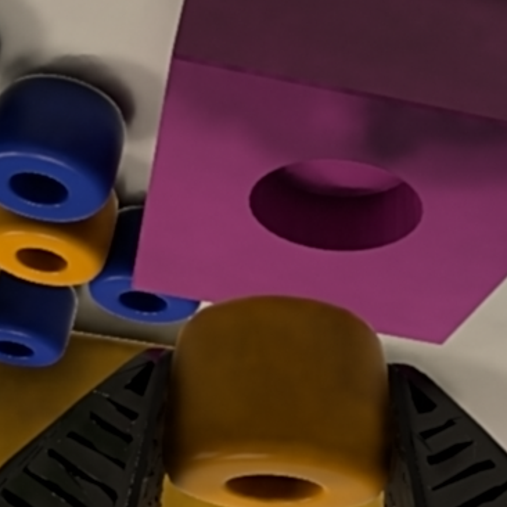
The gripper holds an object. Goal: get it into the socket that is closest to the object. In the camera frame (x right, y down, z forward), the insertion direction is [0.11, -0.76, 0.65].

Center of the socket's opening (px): (334, 209)
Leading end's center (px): (280, 334)
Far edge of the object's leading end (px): (280, 371)
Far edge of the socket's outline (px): (330, 250)
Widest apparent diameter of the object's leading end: 198 px
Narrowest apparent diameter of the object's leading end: 82 px
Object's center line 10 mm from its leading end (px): (277, 410)
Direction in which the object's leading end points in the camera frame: [0.06, -0.75, 0.65]
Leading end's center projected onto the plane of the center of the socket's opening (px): (296, 159)

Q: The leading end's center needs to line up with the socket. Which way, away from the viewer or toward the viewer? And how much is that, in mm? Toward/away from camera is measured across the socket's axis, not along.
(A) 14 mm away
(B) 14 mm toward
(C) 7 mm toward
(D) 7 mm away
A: A

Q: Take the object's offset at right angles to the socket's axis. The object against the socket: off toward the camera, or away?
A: toward the camera

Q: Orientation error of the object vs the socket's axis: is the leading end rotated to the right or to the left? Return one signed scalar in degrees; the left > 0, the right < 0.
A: +3

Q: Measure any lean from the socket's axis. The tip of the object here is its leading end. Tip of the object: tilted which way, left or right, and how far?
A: 3° to the left

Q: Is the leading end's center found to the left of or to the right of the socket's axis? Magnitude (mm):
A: Left, 7 mm

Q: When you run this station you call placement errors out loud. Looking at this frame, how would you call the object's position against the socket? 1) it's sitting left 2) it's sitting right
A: 1
